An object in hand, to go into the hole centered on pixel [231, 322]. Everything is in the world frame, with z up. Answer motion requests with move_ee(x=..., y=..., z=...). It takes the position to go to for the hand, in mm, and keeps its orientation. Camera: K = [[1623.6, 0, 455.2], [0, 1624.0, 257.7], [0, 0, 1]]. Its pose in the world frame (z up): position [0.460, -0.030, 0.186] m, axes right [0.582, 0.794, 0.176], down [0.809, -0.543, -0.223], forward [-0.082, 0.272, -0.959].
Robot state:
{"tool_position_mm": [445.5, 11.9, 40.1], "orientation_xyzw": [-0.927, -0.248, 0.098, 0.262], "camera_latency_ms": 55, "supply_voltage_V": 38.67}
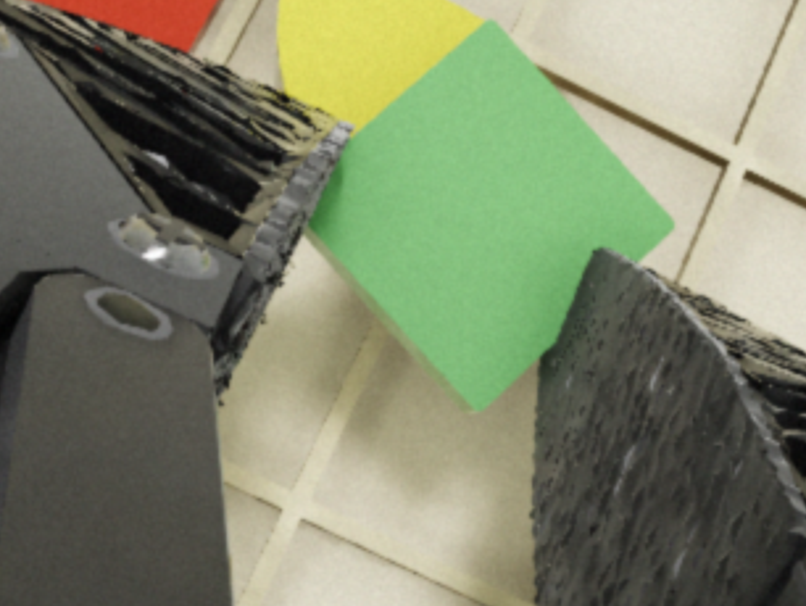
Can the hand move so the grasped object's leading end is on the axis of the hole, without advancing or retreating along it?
move_ee(x=436.7, y=-8.2, z=40.1)
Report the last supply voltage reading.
38.67 V
